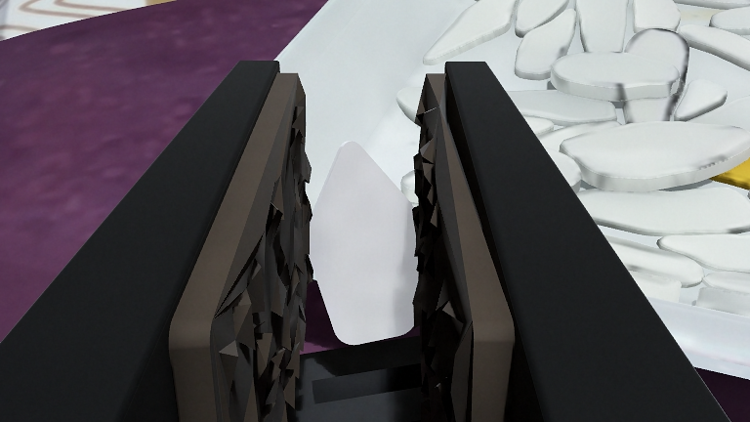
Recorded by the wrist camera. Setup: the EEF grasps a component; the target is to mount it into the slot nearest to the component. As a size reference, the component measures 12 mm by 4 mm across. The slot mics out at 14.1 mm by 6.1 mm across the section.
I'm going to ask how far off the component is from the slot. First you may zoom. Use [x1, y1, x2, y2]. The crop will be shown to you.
[200, 12, 610, 422]
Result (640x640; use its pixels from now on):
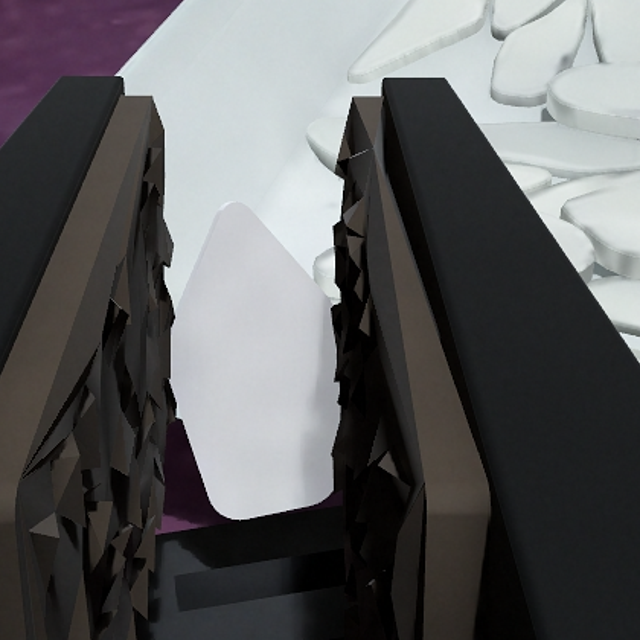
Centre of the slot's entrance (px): [275, 577]
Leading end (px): [272, 507]
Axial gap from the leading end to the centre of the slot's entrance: 5.0 mm
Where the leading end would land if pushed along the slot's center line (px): [281, 573]
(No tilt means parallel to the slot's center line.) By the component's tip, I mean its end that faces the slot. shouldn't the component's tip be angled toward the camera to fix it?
no
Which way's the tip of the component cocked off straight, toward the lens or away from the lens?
Toward
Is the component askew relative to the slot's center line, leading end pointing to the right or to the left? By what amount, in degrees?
0°
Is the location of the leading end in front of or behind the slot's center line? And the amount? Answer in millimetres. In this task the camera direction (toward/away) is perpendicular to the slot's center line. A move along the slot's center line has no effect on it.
0.5 mm behind
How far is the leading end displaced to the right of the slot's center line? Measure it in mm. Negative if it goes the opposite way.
+0.4
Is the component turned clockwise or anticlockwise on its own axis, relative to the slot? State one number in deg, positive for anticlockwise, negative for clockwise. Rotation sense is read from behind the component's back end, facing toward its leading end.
+1
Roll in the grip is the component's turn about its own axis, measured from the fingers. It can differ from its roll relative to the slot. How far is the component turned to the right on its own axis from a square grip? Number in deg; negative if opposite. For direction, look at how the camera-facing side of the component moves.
+8
